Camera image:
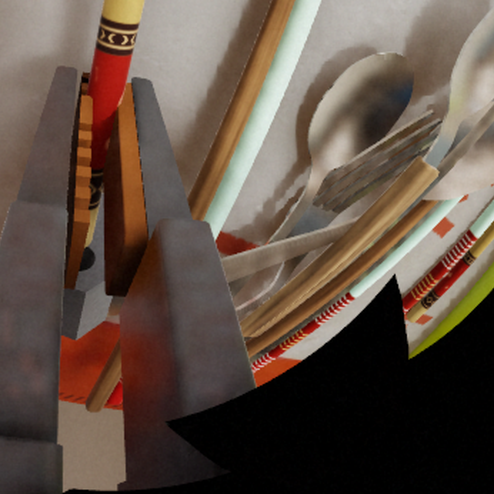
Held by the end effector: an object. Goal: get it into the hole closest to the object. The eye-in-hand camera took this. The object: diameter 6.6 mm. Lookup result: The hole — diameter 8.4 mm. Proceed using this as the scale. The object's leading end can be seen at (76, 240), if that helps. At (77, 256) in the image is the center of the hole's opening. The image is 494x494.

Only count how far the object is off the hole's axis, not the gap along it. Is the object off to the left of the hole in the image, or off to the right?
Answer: It's off to the left.
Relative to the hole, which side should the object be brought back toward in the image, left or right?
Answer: Right
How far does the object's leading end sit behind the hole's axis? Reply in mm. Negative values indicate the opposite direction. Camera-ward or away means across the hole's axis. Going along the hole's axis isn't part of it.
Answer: +2.8
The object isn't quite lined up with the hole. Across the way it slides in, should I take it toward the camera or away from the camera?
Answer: toward
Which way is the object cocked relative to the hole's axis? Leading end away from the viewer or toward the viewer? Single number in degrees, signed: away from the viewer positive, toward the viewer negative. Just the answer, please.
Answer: -0.8
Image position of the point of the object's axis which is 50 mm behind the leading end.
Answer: (118, 26)
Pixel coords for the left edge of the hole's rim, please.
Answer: (58, 253)
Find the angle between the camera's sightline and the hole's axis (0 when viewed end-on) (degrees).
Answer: 40.6 degrees
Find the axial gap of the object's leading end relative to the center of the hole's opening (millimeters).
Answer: 2.5 mm
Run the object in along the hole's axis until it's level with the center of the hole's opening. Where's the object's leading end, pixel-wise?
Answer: (75, 247)
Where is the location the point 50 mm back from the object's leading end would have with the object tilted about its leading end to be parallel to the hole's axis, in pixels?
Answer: (114, 26)
